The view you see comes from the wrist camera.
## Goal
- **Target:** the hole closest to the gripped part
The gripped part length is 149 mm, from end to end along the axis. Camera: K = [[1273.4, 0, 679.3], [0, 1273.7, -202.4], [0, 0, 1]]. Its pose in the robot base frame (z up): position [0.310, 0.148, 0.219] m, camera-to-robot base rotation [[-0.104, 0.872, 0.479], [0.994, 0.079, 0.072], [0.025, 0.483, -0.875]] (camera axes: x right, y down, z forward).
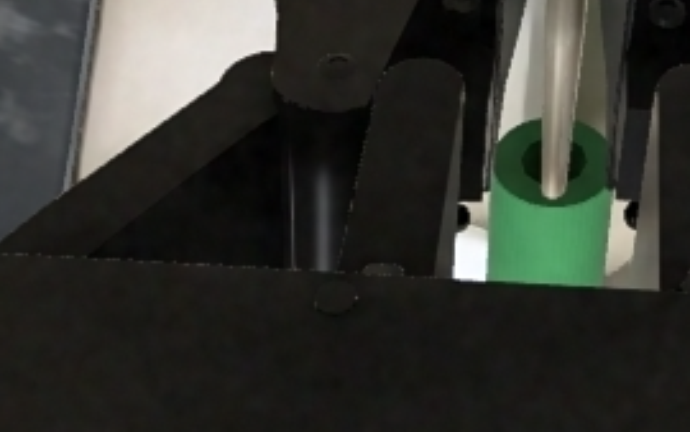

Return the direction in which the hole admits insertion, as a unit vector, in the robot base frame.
[1.00, 0.00, 0.00]

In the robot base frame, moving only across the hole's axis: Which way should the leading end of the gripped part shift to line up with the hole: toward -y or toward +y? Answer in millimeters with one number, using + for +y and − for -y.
-0.3

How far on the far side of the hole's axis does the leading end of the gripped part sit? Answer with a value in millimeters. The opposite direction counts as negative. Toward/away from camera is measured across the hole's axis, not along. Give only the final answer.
-7.3

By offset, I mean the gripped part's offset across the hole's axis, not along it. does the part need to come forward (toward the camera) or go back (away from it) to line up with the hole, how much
back, 7.3 mm

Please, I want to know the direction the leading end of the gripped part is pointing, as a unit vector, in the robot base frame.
[1.00, 0.01, 0.00]

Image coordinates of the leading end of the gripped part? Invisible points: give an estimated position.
x=553, y=189

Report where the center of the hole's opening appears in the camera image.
x=554, y=160

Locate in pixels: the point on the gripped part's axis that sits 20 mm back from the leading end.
x=559, y=100

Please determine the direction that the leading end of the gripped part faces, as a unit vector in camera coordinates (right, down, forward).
[-0.10, 0.87, 0.48]

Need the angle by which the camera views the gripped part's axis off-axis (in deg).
44

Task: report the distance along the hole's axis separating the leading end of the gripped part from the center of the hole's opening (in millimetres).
0.5
